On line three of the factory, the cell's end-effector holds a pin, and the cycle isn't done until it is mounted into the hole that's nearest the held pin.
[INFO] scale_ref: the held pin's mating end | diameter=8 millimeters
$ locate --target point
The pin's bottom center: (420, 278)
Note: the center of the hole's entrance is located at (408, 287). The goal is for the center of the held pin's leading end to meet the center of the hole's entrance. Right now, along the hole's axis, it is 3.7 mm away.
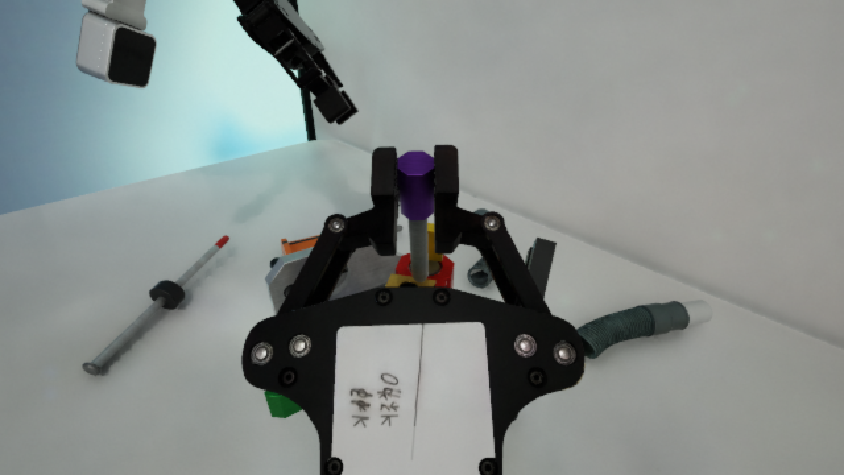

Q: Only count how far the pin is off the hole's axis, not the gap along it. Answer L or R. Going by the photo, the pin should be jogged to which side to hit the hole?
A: L
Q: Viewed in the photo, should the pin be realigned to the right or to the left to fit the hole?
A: Left
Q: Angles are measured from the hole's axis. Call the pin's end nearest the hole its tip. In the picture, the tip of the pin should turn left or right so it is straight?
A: left
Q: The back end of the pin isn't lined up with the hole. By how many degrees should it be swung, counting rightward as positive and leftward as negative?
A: +2°
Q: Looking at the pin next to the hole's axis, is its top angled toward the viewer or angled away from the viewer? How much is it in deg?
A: toward, 20°
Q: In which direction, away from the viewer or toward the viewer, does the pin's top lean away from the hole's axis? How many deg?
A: toward, 20°
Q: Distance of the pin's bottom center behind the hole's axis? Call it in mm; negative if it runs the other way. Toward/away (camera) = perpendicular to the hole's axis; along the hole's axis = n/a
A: 2.3
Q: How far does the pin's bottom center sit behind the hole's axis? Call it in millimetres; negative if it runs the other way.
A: 2.3
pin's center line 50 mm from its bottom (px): (417, 212)
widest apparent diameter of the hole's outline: 18 px
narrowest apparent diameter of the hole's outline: 11 px
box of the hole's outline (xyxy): [400, 282, 417, 293]
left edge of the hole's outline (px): (400, 287)
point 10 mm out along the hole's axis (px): (408, 271)
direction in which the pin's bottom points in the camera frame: [0.02, 0.62, 0.79]
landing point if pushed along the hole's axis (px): (420, 284)
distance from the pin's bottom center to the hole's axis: 6.1 mm
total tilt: 20°
